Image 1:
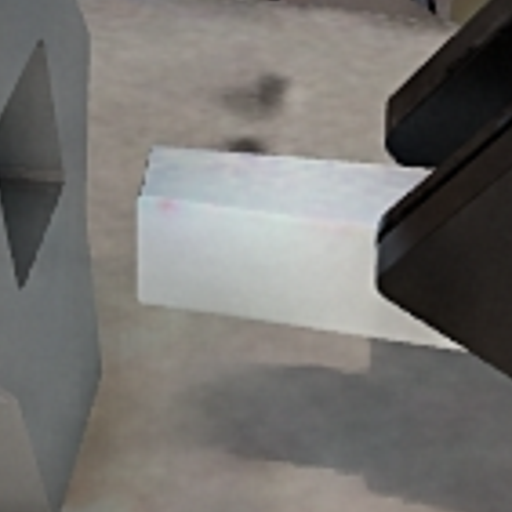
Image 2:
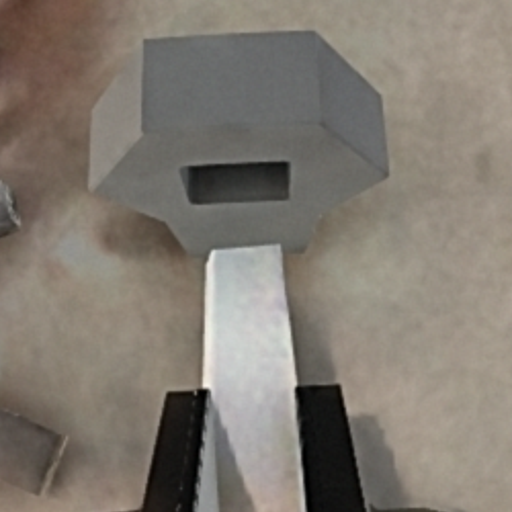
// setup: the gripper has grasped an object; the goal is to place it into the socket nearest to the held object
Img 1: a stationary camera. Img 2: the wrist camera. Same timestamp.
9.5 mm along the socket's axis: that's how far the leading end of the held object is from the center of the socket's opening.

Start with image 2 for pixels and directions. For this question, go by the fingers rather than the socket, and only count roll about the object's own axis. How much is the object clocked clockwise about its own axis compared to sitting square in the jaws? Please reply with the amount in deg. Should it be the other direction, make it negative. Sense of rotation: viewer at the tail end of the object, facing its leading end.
11
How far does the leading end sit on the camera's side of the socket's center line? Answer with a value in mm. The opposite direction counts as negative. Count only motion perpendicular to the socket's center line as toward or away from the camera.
-5.8
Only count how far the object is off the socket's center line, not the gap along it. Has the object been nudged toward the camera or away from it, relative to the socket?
Away from it
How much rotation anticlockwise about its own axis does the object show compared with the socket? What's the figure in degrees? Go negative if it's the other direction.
-10
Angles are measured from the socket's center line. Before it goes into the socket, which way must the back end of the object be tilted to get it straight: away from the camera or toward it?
The back end must be tilted 2° toward the camera.
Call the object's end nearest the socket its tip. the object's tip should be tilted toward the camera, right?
no
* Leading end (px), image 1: (139, 222)
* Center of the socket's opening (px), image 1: (31, 164)
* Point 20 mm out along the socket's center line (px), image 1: (249, 183)
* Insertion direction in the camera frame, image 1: [-1.00, -0.09, 0.03]
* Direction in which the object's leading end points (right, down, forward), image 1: [-0.99, -0.11, 0.00]
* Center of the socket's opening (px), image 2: (238, 184)
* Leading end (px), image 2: (242, 252)
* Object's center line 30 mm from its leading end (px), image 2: (251, 441)
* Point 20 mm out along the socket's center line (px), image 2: (242, 309)
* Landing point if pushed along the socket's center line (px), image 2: (240, 196)
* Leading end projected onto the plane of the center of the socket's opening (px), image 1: (40, 214)
